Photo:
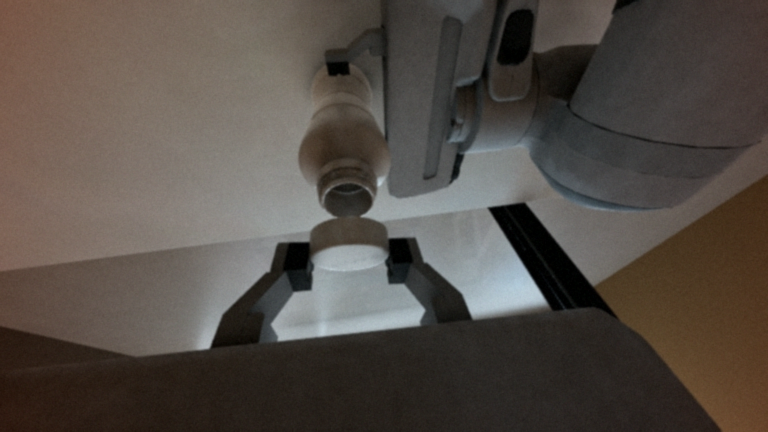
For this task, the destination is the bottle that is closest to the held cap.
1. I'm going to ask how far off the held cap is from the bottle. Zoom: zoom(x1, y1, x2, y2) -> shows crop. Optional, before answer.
zoom(260, 140, 400, 280)
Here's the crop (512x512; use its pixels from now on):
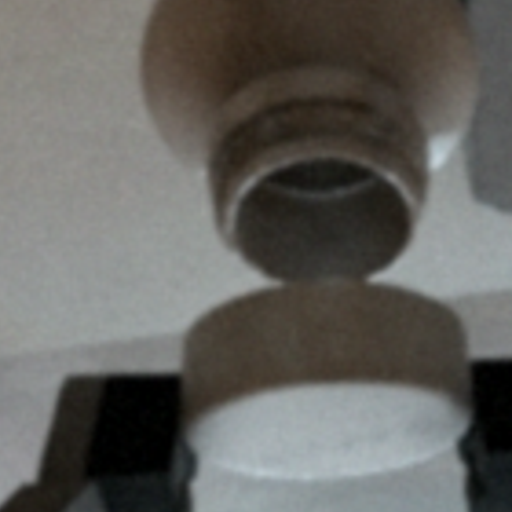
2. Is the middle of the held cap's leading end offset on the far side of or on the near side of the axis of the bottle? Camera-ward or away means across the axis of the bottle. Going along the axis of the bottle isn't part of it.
Near side
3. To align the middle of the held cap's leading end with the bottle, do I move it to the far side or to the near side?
Far side
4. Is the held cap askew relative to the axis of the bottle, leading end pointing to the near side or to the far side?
Near side
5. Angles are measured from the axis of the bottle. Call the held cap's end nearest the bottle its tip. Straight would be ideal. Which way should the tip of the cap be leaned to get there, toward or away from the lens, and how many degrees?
Away from the lens, 12°
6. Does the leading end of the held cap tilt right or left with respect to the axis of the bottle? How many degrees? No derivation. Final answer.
Right, 1°
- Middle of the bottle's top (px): [324, 227]
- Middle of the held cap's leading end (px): [328, 347]
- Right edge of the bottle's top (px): [421, 223]
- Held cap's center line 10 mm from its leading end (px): [330, 415]
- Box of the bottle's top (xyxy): [222, 150, 421, 292]
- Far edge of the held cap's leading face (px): [332, 399]
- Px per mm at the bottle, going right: 6.0
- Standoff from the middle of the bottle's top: 0.031 m
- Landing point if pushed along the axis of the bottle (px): [320, 199]
